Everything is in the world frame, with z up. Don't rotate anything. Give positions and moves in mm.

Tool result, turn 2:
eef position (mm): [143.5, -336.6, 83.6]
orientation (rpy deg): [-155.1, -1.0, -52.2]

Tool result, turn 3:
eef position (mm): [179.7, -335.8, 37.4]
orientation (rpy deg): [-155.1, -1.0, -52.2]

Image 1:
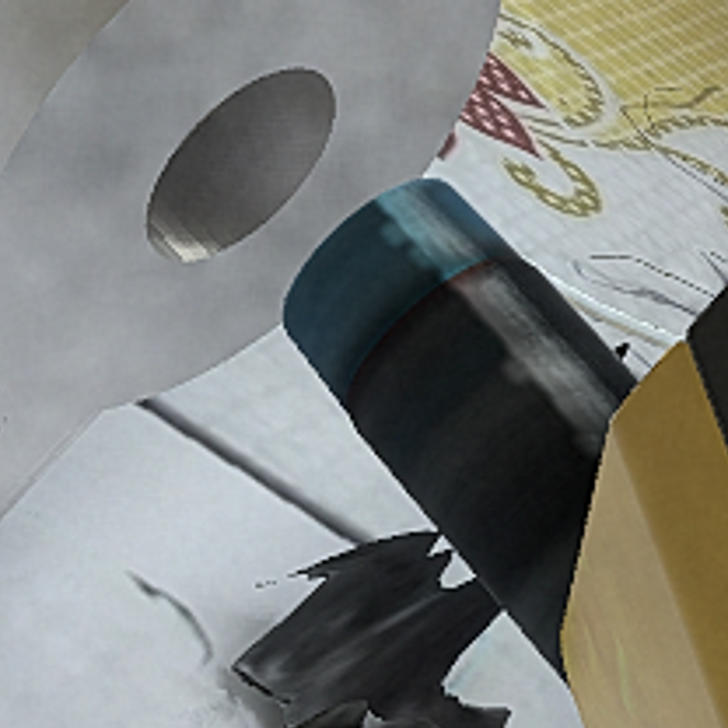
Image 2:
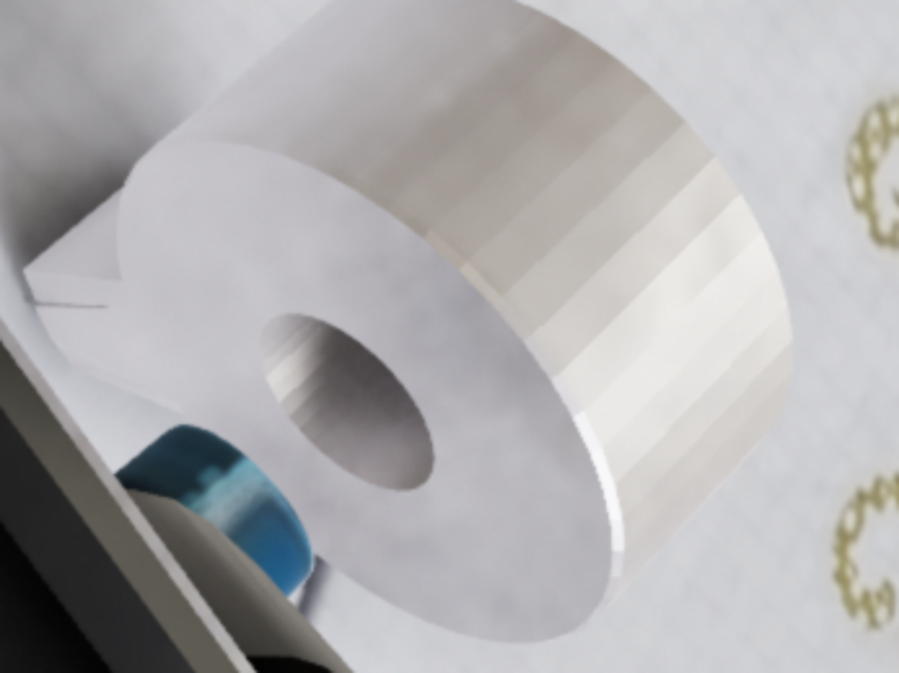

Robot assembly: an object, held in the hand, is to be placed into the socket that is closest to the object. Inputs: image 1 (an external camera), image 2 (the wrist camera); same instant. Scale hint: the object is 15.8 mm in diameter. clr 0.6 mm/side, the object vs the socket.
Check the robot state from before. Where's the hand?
[179.7, -335.8, 37.4]

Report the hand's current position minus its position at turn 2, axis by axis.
[36.2, 0.8, -46.2]
